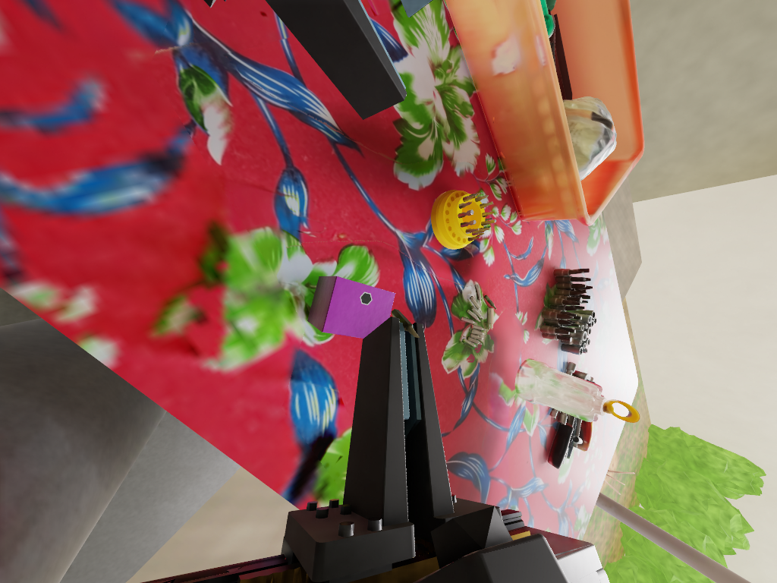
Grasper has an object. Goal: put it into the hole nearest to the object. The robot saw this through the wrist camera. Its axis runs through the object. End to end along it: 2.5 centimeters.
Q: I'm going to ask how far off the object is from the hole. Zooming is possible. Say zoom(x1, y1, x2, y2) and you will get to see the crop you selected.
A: zoom(340, 250, 470, 380)
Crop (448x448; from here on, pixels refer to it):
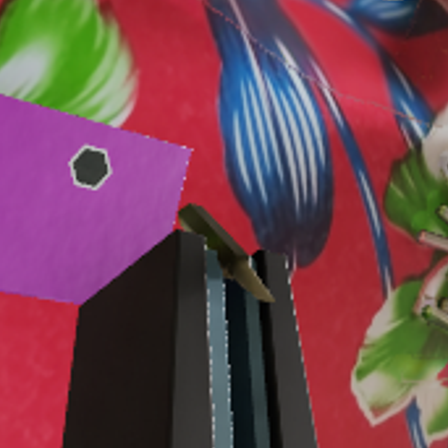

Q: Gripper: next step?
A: Tilt the object's tail end 18 degrees up in the image and 6 degrees away from the camera, pivoting on its leading end. Shift the object 0.4 cm up in the image and 0.2 cm towards the camera. Then guide it straight in.
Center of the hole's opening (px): (90, 167)
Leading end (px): (190, 214)
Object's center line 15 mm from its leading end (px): (231, 260)
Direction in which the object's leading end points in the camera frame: [-0.33, -0.32, 0.89]
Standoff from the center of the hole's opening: 3.1 cm
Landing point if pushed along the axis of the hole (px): (96, 192)
